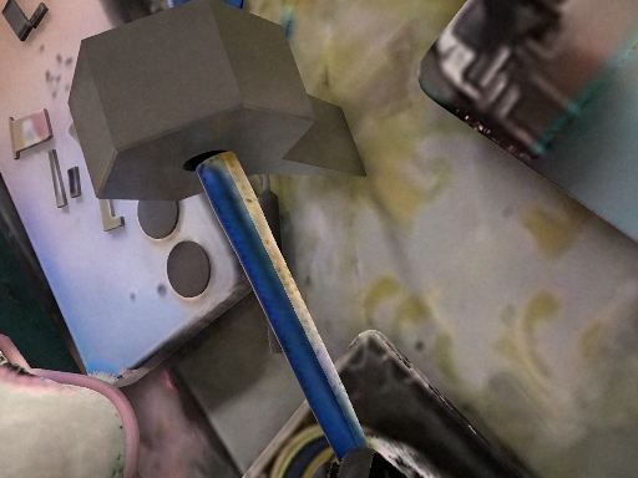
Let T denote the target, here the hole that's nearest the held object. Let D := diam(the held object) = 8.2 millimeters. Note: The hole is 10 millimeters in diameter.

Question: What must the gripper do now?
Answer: Tilt the held object's back end 7° left and 3° to the near side, pivoting on its leading end. Shift the held object 1.5 mm left and 7.2 mm to the far side. Then guide it straight in.
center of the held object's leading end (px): (215,161)
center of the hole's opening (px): (206,160)
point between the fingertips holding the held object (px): (362,474)
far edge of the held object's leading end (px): (216,167)
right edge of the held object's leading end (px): (234,153)
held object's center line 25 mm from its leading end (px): (271,279)
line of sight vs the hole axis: 71°
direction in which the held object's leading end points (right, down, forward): [-0.43, -0.89, 0.10]
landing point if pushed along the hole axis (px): (210,147)
